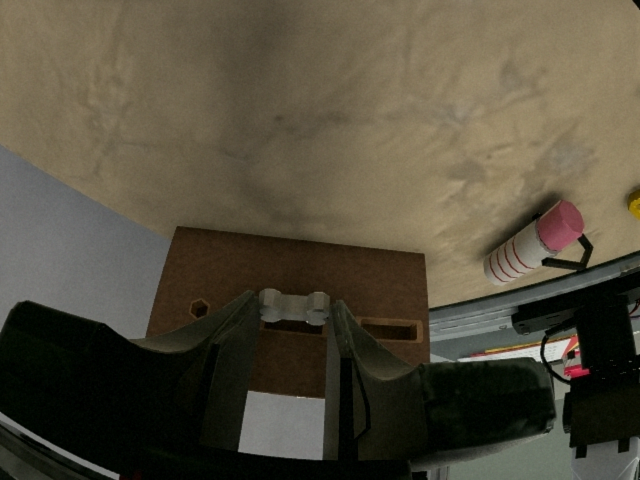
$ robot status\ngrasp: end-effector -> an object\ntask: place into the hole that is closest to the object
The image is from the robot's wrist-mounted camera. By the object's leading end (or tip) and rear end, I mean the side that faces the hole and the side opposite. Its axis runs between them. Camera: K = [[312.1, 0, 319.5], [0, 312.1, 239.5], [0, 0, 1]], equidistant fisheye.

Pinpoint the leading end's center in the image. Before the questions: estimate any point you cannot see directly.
(293, 315)

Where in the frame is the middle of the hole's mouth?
(293, 322)

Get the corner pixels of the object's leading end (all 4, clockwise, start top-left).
(265, 303), (323, 308), (323, 326), (263, 322)

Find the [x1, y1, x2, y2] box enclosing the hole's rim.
[261, 308, 325, 334]

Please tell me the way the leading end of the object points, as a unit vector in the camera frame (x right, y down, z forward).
[-0.08, 0.62, 0.78]

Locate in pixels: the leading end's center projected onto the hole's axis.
(294, 314)

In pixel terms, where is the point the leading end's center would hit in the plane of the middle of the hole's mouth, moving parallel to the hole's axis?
(293, 322)

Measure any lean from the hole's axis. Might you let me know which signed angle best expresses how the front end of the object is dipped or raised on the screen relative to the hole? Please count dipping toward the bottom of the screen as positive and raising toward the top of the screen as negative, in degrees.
+9°

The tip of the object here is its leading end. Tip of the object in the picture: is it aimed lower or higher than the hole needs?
lower

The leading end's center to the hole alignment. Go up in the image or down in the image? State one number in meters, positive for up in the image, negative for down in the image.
0.000

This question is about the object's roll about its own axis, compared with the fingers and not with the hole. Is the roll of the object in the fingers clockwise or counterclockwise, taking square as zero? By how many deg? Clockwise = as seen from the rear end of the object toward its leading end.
Counterclockwise, 1°
